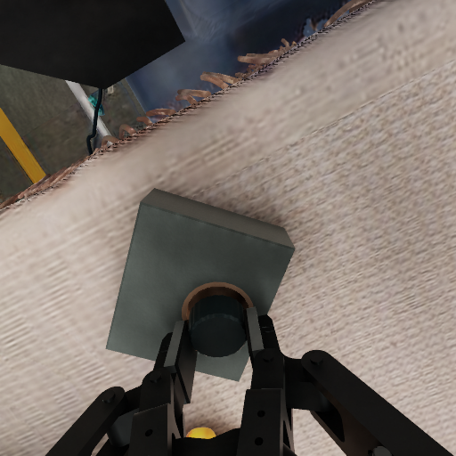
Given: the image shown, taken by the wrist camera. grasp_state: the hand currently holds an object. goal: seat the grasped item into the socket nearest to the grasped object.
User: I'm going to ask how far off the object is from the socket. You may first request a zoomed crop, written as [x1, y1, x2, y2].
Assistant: [140, 230, 270, 360]
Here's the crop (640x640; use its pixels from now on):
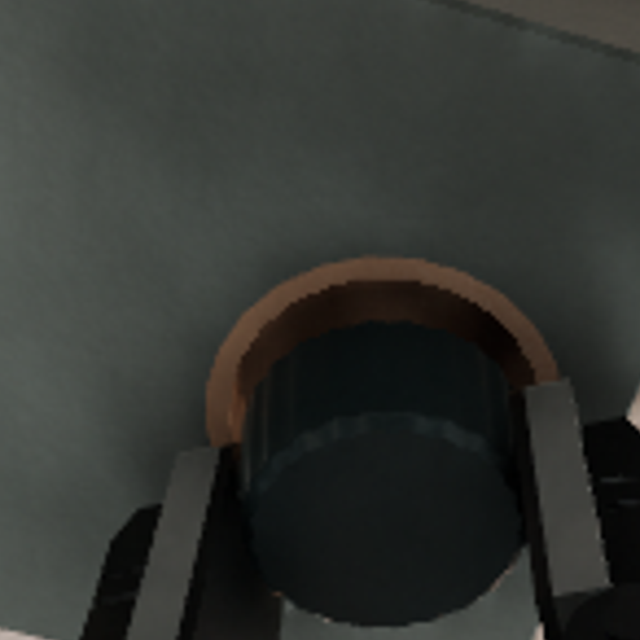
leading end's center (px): (383, 430)
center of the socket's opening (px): (385, 415)
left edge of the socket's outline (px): (228, 410)
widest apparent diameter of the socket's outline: 312 px
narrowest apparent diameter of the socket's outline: 265 px
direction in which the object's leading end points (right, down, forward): [-0.05, -0.46, 0.89]
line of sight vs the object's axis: 43°
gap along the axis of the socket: 3.3 mm
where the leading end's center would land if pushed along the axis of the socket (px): (383, 413)

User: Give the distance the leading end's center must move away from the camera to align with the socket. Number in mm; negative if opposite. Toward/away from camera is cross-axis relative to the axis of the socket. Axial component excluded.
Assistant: 0.3

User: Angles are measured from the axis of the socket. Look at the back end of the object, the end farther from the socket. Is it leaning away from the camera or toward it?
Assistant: Away

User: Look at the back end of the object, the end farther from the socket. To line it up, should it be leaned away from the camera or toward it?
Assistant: Toward it

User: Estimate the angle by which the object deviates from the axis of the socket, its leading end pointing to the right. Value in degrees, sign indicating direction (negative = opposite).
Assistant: -3

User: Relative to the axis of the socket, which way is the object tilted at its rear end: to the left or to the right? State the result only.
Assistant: right

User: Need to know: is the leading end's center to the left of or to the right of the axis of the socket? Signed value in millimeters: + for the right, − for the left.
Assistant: -0.1
